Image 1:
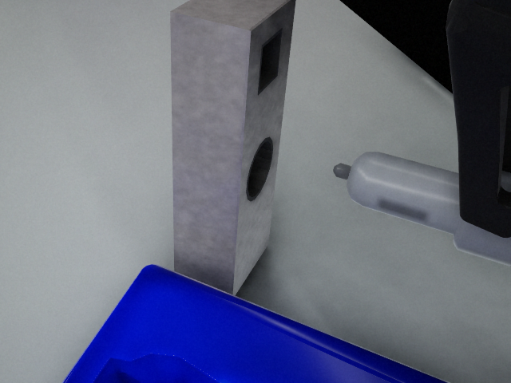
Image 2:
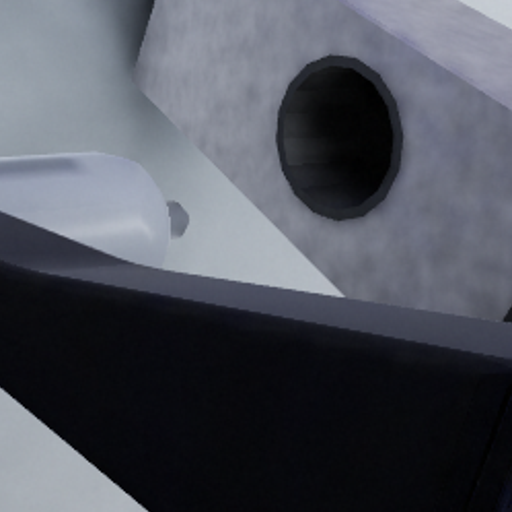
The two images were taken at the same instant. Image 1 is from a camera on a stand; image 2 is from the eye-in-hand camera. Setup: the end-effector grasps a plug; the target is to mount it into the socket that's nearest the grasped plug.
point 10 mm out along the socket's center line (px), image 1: (288, 178)
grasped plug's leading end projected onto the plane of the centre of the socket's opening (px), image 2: (317, 205)
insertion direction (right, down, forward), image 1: [-0.91, -0.29, 0.28]
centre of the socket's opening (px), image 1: (260, 169)
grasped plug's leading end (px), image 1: (334, 168)
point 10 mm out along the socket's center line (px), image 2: (276, 141)
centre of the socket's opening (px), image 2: (334, 137)
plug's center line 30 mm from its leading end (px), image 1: (425, 195)

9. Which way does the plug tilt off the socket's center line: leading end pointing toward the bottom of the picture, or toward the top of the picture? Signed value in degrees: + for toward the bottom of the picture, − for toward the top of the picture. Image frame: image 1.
0
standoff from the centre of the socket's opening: 22.2 mm

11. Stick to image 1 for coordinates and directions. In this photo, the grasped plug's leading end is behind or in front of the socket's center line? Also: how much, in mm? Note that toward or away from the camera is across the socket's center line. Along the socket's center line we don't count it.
behind, 6.7 mm

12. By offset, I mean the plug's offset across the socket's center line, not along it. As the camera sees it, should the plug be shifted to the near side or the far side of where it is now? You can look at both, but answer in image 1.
the near side
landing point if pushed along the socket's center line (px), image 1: (271, 150)

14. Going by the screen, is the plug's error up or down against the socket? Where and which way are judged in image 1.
The error is up on the screen.

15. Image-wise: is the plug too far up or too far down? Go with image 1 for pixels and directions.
Too far up
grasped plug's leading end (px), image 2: (184, 218)

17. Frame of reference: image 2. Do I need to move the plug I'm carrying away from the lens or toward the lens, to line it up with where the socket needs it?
I need to move it toward the lens.
